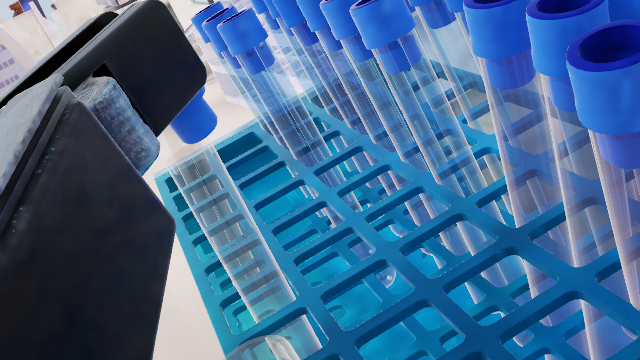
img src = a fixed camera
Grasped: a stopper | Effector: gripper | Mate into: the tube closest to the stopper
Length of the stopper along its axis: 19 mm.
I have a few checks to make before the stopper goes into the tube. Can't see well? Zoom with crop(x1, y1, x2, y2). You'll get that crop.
crop(150, 70, 280, 200)
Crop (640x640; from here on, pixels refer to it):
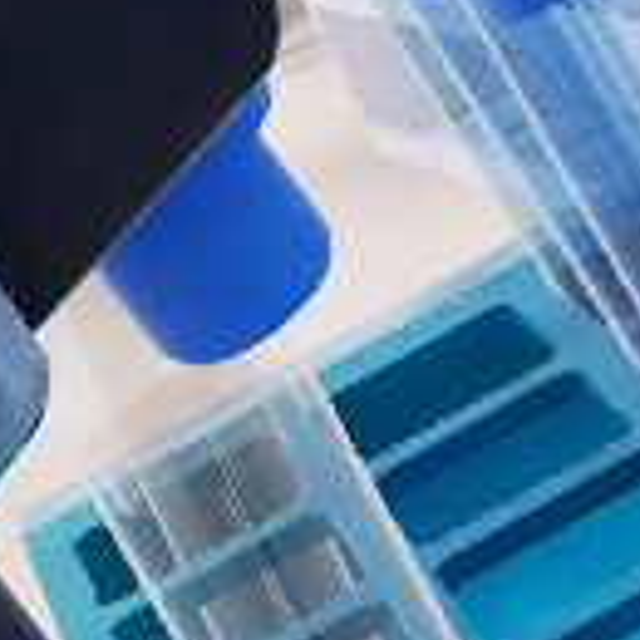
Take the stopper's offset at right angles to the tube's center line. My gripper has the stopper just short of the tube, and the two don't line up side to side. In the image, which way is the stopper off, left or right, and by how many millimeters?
Right, 5.1 mm
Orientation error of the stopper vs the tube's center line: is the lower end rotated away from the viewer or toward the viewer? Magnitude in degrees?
7 degrees away
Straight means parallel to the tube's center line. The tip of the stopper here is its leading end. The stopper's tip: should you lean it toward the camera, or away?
toward
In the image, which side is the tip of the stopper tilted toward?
Right
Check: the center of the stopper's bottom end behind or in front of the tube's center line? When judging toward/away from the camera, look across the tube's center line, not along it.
behind
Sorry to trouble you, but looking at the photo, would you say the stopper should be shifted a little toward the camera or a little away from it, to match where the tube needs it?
toward
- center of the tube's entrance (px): (185, 403)
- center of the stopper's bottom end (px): (254, 302)
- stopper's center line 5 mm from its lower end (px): (192, 222)
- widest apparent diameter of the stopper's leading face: 214 px
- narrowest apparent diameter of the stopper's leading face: 83 px
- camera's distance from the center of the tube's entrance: 17.8 cm
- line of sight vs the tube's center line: 73 degrees
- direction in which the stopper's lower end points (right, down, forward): [0.50, 0.70, 0.51]
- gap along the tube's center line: 2.3 mm
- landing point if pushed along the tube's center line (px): (277, 343)
